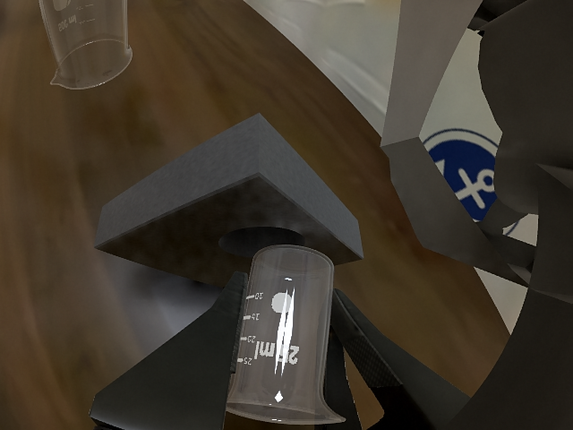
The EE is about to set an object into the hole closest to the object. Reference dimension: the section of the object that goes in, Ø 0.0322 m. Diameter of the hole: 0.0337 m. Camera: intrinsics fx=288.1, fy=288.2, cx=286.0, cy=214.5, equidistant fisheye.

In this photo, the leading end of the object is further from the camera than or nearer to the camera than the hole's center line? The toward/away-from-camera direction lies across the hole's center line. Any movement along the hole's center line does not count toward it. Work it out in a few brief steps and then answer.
Leading end at (294, 259), hole at (262, 244)
Gap along the axis ≈ 5.2 mm
Pushed straight in, it lands at (293, 246)
Its miss has a component of 3.9 px further from the camera
Scale that way ≈ 0.88 px/mm
Offset = 3.9 / 0.88 = 4.4 mm
Answer: Further

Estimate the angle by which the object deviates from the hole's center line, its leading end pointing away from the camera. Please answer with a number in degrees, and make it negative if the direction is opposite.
5

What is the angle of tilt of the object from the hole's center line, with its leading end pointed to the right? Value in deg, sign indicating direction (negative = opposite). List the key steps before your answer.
Leading end at (294, 259)
50 mm back along its center line: (276, 388)
If it were straight, that would be at (302, 387)
The difference has a component of 26.3 px to the left
At about 2.83 px/mm, that's 26.3 / 2.83 = 9.3 mm
Its back end leans asin(9.3 / 50) = 11° that way, so its leading end points to the right
Answer: 11

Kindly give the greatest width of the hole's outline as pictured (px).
87 px

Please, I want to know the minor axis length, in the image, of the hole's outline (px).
31 px

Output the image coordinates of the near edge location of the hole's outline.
(258, 226)

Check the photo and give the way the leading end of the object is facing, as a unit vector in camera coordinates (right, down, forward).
[0.13, -0.85, 0.51]
